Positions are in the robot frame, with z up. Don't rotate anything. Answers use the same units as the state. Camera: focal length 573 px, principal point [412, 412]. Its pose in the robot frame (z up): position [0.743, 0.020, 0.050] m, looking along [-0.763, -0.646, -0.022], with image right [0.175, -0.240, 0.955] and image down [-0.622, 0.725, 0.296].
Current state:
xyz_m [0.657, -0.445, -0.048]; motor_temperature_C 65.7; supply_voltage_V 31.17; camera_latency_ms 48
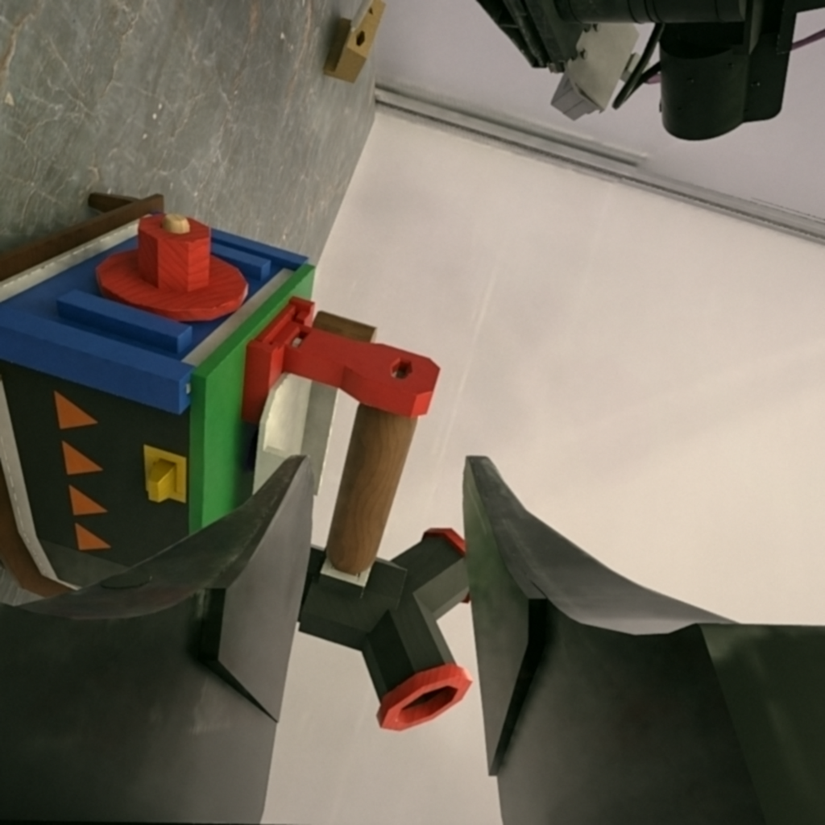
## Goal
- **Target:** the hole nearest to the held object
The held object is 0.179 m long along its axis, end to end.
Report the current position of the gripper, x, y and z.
[0.657, -0.445, -0.048]
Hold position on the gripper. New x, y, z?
[0.657, -0.445, -0.048]
